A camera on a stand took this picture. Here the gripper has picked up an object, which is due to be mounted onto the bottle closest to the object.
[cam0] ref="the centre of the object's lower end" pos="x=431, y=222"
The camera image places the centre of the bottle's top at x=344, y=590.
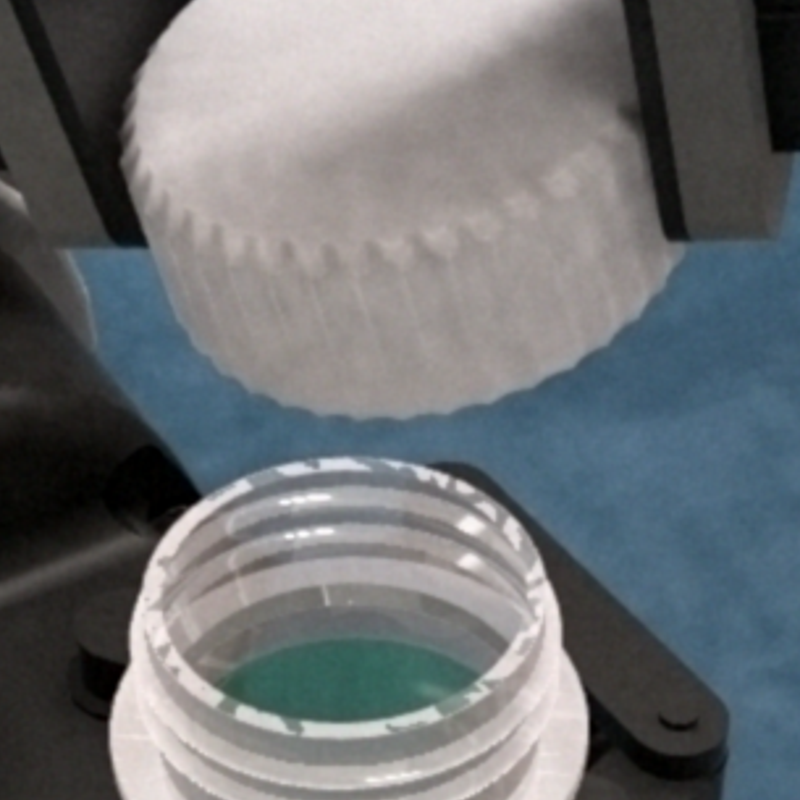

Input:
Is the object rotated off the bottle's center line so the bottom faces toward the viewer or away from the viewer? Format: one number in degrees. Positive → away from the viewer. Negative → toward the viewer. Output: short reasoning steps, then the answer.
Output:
If it were straight, the object would be seen about 54° from end-on
It's seen about 49° from end-on
Its upper end leans 54 - 49 = 5° toward the viewer, so its bottom points away from the viewer
=> 5
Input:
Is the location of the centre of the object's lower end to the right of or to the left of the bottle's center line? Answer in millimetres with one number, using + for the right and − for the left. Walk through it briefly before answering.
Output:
Bottom at x=431, y=222, bottle at x=344, y=590
Gap along the axis ≈ 30.0 mm
Pushed straight on, it lands at x=432, y=548
Its miss has a component of 88.7 px to the right
Scale that way ≈ 13.3 px/mm
Offset = 88.7 / 13.3 = 6.7 mm
=> 6.7
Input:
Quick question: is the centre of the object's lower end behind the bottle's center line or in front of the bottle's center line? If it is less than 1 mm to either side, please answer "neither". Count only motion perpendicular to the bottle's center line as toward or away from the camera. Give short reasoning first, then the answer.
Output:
Bottom at x=431, y=222, bottle at x=344, y=590
Gap along the axis ≈ 30.0 mm
Pushed straight on, it lands at x=432, y=548
Its miss has a component of 40.8 px away from the viewer
Scale that way ≈ 9.15 px/mm
Offset = 40.8 / 9.15 = 4.5 mm
=> Behind
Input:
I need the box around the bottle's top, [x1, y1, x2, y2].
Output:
[142, 457, 548, 737]
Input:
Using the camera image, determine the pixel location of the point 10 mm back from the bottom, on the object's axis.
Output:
x=399, y=109
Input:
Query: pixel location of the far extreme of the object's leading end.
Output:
x=420, y=51
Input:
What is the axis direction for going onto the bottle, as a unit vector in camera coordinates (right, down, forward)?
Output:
[0.02, 0.70, 0.71]
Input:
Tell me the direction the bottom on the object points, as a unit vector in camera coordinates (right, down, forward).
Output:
[0.23, 0.61, 0.76]
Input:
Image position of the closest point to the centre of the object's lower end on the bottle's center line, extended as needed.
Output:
x=333, y=264
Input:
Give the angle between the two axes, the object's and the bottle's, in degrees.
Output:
13
